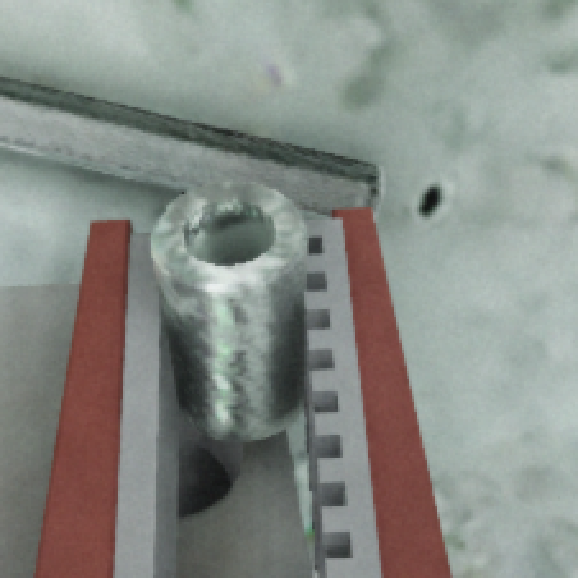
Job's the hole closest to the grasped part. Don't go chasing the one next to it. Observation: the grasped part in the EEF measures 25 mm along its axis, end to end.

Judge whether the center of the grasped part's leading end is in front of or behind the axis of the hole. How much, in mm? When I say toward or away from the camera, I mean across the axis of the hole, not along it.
1.1 mm behind
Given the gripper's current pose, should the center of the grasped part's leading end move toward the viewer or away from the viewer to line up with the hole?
toward
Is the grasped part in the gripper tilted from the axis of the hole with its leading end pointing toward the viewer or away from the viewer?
toward
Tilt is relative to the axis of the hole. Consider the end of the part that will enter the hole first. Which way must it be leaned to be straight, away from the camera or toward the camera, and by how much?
Away from the camera, 4°
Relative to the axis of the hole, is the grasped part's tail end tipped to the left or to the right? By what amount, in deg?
7 degrees left
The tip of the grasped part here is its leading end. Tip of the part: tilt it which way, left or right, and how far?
7° to the left
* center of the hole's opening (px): (162, 450)
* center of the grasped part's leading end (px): (242, 393)
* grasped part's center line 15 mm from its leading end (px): (234, 305)
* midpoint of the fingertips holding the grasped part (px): (236, 280)
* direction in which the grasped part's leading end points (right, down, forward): [0.05, 0.66, 0.75]
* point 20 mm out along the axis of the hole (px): (163, 360)
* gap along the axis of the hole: 12.6 mm
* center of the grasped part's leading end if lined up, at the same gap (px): (163, 396)
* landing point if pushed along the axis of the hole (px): (234, 446)
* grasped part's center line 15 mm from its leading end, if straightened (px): (252, 314)
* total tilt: 8 degrees
